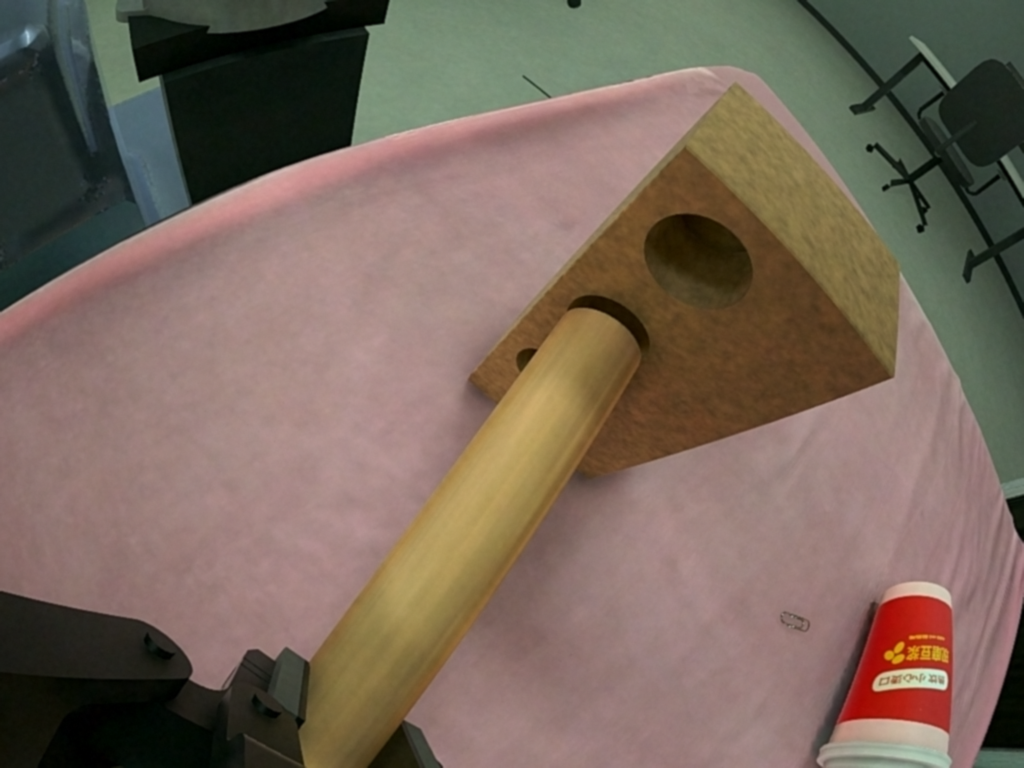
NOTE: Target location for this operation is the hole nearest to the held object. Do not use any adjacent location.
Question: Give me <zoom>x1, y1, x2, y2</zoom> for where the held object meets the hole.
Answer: <zoom>310, 170, 740, 600</zoom>
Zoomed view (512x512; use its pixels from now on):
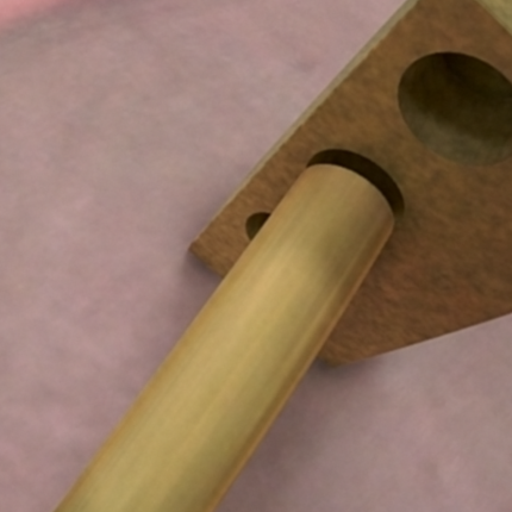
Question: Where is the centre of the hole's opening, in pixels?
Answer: [353, 192]
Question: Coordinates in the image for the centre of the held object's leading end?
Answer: [347, 201]
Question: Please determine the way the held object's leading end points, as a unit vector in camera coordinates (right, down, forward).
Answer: [0.55, -0.74, 0.38]
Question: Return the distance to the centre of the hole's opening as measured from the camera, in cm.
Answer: 14.7 cm
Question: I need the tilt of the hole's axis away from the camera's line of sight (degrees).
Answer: 52°
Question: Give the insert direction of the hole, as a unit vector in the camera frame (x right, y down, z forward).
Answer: [0.53, -0.71, 0.46]
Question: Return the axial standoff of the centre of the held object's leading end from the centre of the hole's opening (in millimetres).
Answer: 3.2 mm
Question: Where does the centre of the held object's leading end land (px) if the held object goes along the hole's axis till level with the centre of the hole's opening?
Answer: [353, 192]
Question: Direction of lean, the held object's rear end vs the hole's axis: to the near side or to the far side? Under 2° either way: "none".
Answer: Far side
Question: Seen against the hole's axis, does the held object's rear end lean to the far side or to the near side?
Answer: Far side
